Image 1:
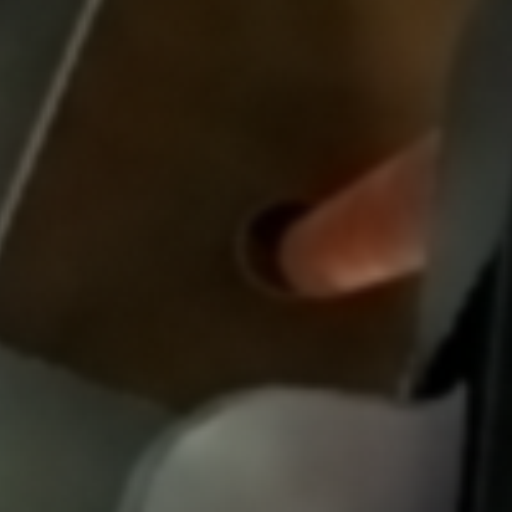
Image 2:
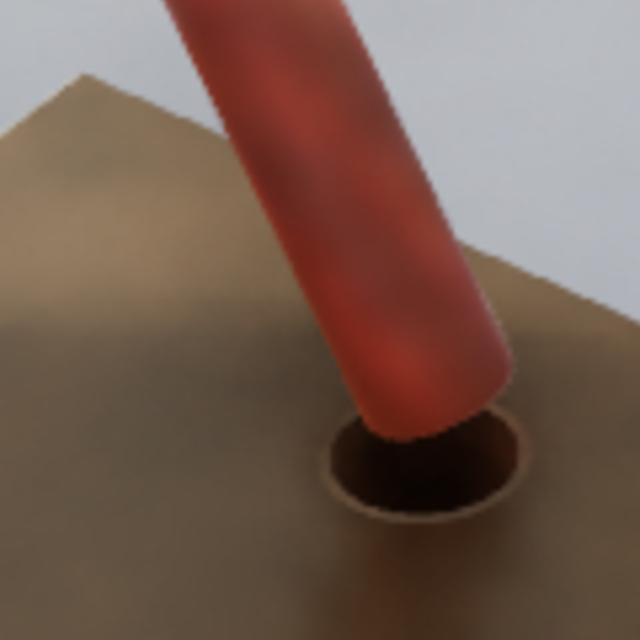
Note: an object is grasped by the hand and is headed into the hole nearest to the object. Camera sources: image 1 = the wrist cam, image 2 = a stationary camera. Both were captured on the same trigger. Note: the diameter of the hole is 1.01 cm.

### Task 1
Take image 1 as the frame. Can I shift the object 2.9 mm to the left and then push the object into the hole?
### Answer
No. Swing the object's rear end 6° to the left and 23° further from the camera, pivoting on its leading end. Then make that move, and guide it straight in.
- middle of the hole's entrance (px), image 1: [292, 247]
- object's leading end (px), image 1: [321, 255]
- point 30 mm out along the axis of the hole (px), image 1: [295, 360]
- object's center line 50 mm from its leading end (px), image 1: [381, 227]
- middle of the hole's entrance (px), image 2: [424, 455]
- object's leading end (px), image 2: [443, 397]
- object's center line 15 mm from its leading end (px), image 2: [330, 161]
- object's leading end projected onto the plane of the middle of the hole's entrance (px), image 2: [444, 423]
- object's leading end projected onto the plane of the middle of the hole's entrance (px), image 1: [321, 249]
